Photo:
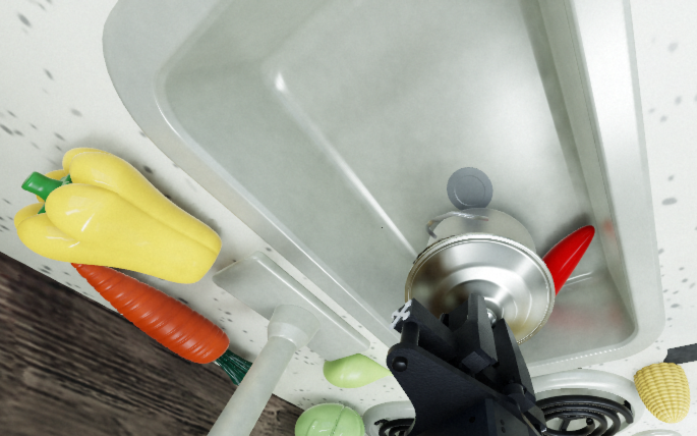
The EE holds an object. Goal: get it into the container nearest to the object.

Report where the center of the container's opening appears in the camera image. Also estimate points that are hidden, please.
[458, 254]
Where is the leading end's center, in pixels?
[479, 301]
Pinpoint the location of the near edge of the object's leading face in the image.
[491, 233]
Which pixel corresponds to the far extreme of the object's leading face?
[471, 351]
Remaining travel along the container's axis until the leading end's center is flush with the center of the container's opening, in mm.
6.1 mm
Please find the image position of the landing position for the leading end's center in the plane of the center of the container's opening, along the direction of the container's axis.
[480, 294]
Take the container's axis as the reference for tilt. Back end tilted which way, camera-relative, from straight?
Toward the camera.
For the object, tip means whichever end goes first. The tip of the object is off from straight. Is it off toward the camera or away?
away
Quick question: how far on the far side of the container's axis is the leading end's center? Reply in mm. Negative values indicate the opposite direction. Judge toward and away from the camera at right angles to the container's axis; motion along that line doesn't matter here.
27.7
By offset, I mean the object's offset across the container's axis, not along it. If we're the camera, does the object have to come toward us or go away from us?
toward us
